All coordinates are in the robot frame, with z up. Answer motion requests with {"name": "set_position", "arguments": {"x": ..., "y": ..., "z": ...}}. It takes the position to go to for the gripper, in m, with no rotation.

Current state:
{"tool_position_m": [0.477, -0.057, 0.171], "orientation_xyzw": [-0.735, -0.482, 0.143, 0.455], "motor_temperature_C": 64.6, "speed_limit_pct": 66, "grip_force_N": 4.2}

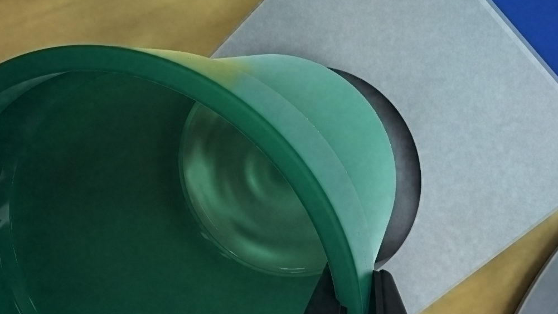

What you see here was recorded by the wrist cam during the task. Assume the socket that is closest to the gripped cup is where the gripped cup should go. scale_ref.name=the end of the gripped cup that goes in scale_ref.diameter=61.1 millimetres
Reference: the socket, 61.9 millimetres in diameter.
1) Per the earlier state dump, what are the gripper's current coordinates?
[0.477, -0.057, 0.171]
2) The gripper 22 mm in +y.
{"name": "set_position", "arguments": {"x": 0.477, "y": -0.035, "z": 0.171}}
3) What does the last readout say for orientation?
[-0.735, -0.482, 0.143, 0.455]
